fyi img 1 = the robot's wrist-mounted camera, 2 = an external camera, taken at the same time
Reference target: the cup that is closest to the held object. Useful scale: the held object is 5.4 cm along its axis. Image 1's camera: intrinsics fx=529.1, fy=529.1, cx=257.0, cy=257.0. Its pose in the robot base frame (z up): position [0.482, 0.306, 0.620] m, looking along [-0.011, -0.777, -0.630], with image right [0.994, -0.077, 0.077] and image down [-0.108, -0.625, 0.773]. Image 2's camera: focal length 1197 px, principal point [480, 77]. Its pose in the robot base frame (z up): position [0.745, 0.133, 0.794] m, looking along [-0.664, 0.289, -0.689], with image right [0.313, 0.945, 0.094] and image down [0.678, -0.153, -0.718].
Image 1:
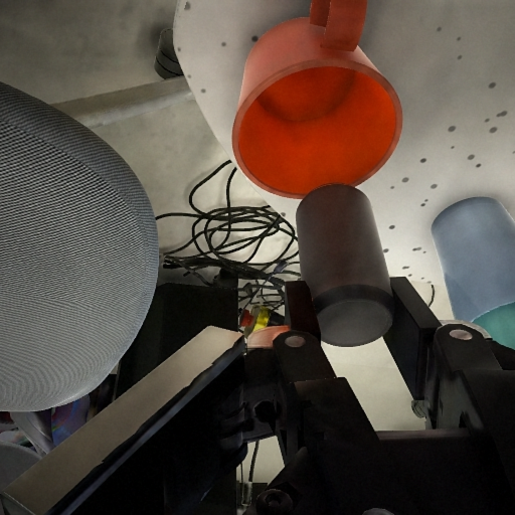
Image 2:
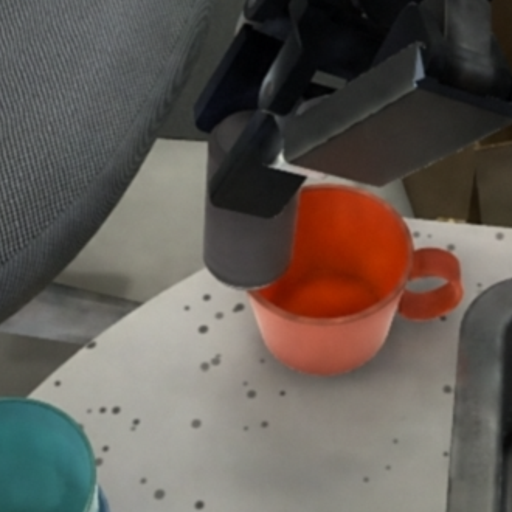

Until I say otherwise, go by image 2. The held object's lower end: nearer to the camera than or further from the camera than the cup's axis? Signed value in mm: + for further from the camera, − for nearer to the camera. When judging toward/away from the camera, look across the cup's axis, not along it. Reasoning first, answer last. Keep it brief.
Image 2: leading end at [247, 261], cup at [326, 249]
Image 1: leading end at [332, 208], cup at [317, 138]
Let g be the gap along the axis, d the offset away from image 2's camera, and s the offset to the right in image 2
s ≈ -25.2 mm
In image 2 it looks -3.6 mm out along the axis: 0.61 g + 0.79 d + 0.04 s = -3.6
In image 1 it looks 25.8 mm out along the axis: 0.64 g - 0.28 d - 0.72 s = 25.8
Solving: g = 7.9 mm, d = -9.4 mm
=> -9.4
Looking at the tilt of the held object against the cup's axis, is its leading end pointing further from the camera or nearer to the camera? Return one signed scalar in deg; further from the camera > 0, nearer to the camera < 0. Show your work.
Leading end at [247, 261]
20 mm back along its center line: [251, 217]
If it were straight, that would be at [244, 221]
The difference has a component of 4.0 px further from the camera
At about 2.55 px/mm, that's 4.0 / 2.55 = 1.6 mm
Its tail end leans asin(1.6 / 20) = 5° that way, so its leading end points nearer to the camera
=> -5
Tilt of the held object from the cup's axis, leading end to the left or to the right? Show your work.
Leading end at [247, 261]
20 mm back along its center line: [251, 217]
If it were straight, that would be at [244, 221]
The difference has a component of 6.2 px to the right
At about 3.34 px/mm, that's 6.2 / 3.34 = 1.9 mm
Its tail end leans asin(1.9 / 20) = 5° that way, so its leading end points to the left
=> left
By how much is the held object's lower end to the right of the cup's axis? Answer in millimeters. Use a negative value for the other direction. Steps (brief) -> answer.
Leading end at [247, 261], cup at [326, 249]
Gap along the axis ≈ 7.9 mm
Pushed straight in, it lands at [248, 277]
Its miss has a component of 78.4 px to the left
Scale that way ≈ 3.12 px/mm
Offset = 78.4 / 3.12 = 25.1 mm
=> -25.1
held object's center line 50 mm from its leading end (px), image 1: [350, 314]
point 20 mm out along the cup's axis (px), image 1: [326, 178]
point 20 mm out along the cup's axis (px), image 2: [326, 210]
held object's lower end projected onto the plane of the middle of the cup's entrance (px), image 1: [329, 193]
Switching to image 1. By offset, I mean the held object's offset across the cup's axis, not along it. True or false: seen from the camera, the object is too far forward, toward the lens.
False
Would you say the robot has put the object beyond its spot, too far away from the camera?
Yes
